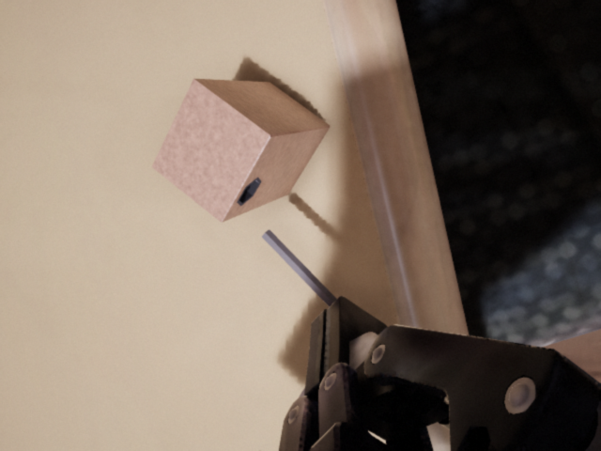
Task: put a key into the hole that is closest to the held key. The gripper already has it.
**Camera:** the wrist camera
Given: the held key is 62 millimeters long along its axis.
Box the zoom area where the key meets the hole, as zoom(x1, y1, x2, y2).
zoom(220, 160, 370, 310)
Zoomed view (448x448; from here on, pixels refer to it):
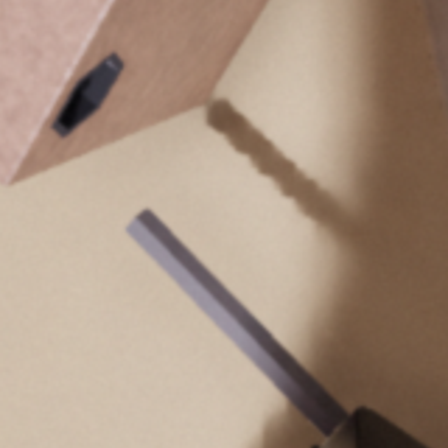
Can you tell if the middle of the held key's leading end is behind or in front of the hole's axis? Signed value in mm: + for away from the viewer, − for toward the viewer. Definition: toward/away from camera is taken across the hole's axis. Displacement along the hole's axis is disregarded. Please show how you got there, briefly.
Leading end at (137, 220), hole at (88, 95)
Gap along the axis ≈ 10.8 mm
Pushed straight in, it lands at (69, 166)
Its miss has a component of 28.8 px away from the viewer
Scale that way ≈ 2.42 px/mm
Offset = 28.8 / 2.42 = 11.9 mm
Answer: 11.9
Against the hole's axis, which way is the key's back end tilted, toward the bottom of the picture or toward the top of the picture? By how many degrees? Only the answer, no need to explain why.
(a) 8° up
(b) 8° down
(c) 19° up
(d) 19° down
b
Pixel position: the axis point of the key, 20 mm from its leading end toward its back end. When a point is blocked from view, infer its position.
(252, 338)
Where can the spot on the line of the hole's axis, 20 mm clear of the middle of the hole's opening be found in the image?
(224, 200)
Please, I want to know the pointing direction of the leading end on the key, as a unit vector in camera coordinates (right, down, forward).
[-0.69, -0.70, 0.20]
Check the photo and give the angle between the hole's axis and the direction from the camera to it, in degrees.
73
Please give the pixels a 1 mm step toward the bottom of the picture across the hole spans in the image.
8.7
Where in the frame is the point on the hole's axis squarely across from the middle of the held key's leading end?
(161, 151)
